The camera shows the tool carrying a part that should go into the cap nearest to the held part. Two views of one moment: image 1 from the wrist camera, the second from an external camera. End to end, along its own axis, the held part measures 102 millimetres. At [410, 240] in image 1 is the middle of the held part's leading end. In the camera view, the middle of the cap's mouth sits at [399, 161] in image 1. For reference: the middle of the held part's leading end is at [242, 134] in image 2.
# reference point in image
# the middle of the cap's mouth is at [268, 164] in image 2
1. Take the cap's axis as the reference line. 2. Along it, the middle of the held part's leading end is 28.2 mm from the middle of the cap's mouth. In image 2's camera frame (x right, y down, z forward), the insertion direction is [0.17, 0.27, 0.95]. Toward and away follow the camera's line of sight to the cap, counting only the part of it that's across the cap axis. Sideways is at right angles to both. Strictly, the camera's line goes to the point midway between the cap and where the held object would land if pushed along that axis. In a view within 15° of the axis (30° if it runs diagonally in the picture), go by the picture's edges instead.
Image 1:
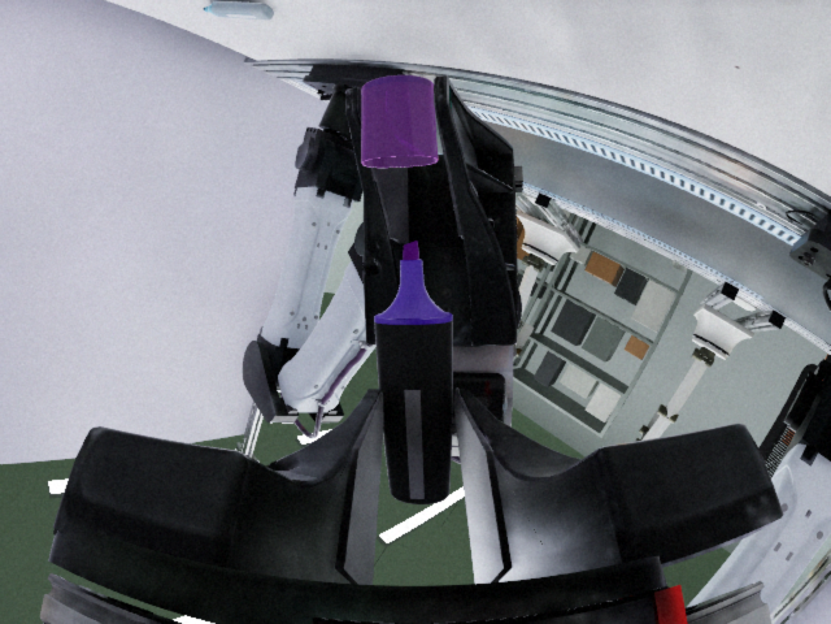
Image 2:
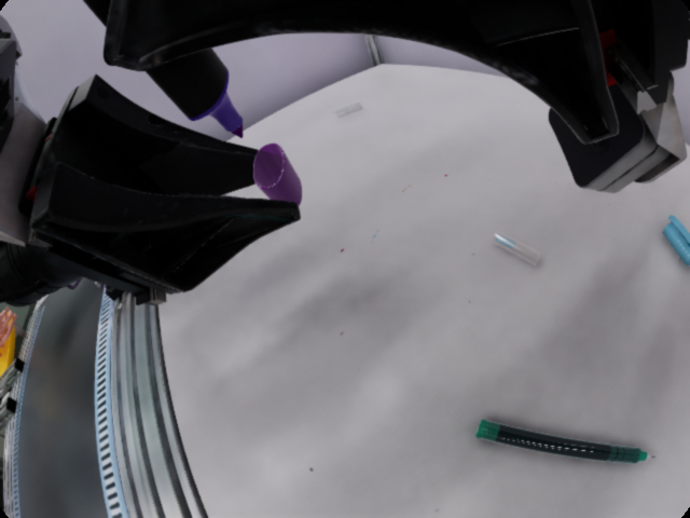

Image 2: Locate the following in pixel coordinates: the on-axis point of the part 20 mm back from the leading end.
[216, 102]
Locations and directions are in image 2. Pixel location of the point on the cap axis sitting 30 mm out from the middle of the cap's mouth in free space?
[240, 126]
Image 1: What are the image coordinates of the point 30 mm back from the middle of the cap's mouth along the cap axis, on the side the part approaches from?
[402, 246]
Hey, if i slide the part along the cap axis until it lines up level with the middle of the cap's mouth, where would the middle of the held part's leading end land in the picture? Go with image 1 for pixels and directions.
[408, 161]
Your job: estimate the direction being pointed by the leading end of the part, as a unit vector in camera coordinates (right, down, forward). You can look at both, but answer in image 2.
[0.21, 0.26, 0.94]
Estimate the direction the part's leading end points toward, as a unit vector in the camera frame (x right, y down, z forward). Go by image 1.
[-0.03, -0.99, -0.16]
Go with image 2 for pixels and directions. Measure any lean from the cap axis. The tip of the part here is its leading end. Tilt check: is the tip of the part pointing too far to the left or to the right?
right
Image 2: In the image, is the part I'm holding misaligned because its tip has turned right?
Yes
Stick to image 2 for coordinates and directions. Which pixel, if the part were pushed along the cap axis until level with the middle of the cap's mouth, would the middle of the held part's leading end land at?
[268, 169]
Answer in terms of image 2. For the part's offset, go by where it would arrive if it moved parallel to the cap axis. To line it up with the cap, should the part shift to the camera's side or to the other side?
the other side
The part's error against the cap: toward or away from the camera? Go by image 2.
Toward
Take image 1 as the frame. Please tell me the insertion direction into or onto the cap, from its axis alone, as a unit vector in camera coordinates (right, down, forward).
[-0.03, -0.99, -0.12]
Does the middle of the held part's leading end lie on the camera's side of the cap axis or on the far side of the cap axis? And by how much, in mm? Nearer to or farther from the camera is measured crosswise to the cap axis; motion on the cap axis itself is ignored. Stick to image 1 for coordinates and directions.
1 mm to the camera's side
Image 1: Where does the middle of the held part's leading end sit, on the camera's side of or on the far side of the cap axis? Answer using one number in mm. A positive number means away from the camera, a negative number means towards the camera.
-1
